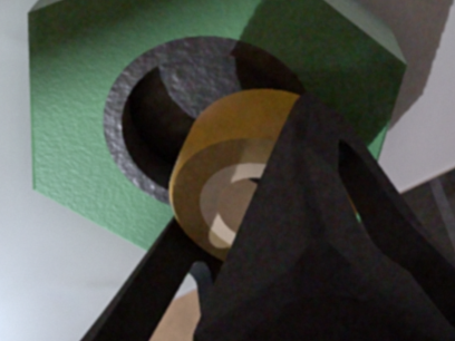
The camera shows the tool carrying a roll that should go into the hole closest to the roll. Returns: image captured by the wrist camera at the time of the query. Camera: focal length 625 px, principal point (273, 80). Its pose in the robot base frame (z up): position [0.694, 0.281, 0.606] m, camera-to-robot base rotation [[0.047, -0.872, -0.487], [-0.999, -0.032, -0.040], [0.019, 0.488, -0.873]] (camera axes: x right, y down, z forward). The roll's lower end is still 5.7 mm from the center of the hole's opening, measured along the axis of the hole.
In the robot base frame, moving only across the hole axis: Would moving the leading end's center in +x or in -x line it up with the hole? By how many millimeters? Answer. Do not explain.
+x, 3.6 mm

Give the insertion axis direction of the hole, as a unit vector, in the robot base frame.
[0.00, 0.00, -1.00]

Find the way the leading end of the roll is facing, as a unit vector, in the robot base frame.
[0.07, -0.16, -0.98]

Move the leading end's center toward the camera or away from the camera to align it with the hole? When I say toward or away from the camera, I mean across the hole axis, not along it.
toward

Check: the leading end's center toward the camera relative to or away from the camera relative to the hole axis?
away

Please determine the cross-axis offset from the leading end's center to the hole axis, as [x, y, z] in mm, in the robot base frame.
[3.6, 15.9, 0.0]

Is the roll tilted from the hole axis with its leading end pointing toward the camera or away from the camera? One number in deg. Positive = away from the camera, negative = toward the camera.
-4

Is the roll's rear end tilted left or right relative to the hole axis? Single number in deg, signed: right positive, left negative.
-9

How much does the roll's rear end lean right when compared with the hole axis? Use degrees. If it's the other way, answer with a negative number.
-9
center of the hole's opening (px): (210, 131)
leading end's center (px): (272, 158)
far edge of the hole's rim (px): (209, 200)
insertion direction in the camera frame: [-0.02, -0.49, 0.87]
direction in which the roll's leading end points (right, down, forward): [0.14, -0.54, 0.83]
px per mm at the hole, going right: 4.0
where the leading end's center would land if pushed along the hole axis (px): (272, 145)
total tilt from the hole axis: 10°
